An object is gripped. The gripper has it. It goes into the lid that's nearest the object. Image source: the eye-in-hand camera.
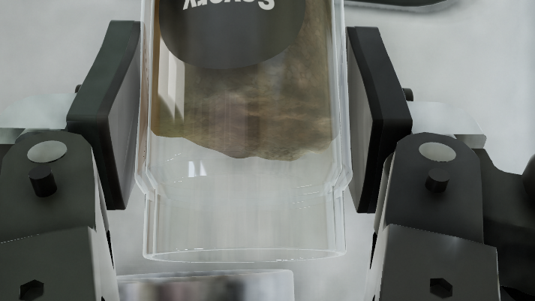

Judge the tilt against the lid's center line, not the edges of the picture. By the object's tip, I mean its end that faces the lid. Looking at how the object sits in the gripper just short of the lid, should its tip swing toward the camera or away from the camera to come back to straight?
Its tip should swing 4° away from the camera.
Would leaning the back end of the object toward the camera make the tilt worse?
No
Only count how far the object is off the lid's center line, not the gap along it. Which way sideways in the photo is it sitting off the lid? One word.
right
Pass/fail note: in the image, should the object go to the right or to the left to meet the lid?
To the left
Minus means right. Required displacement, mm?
10 mm
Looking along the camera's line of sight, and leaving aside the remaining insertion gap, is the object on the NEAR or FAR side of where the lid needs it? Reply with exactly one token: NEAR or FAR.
NEAR
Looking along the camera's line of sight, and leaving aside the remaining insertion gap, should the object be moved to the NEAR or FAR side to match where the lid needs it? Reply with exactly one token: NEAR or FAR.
FAR
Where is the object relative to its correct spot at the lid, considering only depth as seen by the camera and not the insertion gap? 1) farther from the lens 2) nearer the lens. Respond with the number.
2
